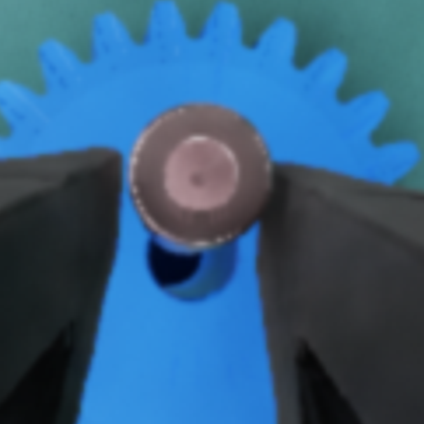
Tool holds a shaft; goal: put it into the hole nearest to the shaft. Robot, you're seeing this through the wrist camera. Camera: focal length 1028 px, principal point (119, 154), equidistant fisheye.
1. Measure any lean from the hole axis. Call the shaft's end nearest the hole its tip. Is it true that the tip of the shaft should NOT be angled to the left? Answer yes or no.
no

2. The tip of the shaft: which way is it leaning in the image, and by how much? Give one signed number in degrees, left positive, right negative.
-5°

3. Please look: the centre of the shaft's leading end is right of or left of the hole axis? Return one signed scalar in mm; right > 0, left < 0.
-3.7

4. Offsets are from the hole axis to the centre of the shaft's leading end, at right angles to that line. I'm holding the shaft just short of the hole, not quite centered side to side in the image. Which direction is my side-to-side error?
Leftward.

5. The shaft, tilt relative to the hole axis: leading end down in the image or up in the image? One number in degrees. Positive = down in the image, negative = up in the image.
+1

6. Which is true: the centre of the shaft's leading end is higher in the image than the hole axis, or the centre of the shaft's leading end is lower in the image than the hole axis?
Higher

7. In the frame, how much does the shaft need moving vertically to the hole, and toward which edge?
6.4 mm, toward the bottom edge

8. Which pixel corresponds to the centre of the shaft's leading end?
(186, 207)

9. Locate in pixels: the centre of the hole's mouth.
(192, 254)

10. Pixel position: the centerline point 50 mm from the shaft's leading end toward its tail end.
(200, 174)

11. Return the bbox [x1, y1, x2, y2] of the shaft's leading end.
[140, 161, 232, 253]

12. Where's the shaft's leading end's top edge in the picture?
(186, 161)

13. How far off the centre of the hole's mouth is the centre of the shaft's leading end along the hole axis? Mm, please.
Hard to tell from nearly end-on: roughly 15 to 32 mm. A side view would help.

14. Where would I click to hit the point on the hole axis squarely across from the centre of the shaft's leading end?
(215, 256)

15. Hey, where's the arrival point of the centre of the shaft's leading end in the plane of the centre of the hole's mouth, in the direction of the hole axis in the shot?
(169, 213)
